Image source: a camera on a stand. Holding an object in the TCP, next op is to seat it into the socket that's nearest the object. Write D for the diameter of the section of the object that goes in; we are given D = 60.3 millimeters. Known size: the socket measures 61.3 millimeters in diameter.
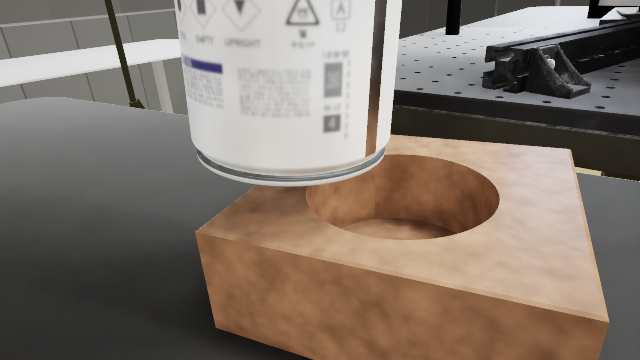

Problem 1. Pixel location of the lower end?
[292, 146]

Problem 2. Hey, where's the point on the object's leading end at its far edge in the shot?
[300, 119]

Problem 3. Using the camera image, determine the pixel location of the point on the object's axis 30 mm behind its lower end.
[290, 48]

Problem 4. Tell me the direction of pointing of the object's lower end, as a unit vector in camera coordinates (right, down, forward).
[-0.01, 0.90, 0.43]

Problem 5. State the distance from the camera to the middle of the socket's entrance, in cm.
14.0 cm

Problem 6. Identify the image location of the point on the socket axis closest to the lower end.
[399, 142]

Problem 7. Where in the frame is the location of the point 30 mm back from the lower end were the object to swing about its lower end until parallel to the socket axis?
[283, 48]

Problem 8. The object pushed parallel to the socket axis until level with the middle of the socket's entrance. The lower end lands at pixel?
[296, 192]

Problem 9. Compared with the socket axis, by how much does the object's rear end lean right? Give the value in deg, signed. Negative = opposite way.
4

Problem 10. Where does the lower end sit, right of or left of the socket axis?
Left
